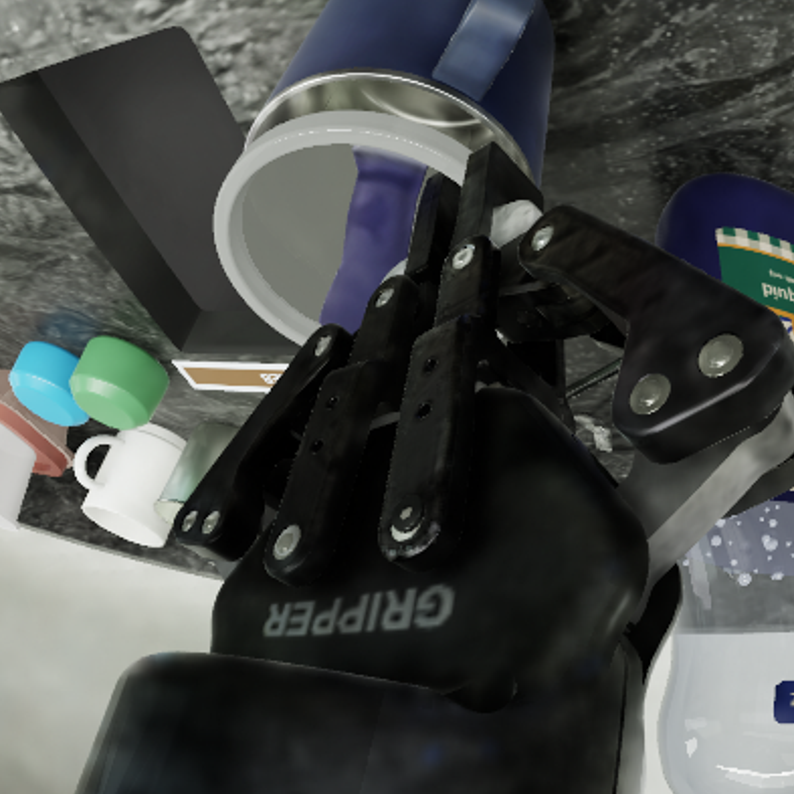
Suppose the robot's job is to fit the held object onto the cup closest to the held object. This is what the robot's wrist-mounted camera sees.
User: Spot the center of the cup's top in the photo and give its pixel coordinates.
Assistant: (384, 202)
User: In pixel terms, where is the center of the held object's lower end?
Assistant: (372, 247)
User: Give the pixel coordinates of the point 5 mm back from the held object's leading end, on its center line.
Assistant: (368, 259)
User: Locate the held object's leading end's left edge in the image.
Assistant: (223, 196)
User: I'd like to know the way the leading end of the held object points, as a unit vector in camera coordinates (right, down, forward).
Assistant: [0.25, -0.65, 0.72]
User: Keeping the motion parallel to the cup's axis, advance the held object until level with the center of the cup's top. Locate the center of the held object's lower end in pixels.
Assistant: (382, 217)
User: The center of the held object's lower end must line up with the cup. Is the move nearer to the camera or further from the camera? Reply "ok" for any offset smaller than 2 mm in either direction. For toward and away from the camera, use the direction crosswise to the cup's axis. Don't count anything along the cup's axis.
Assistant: nearer
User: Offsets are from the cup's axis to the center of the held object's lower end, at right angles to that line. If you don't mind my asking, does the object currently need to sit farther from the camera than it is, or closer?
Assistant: closer
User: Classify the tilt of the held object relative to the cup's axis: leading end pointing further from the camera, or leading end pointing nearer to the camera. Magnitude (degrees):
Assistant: further, 5.0°
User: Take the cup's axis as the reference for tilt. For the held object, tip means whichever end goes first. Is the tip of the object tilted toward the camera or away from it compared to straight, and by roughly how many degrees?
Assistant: Away from the camera, 5.0°
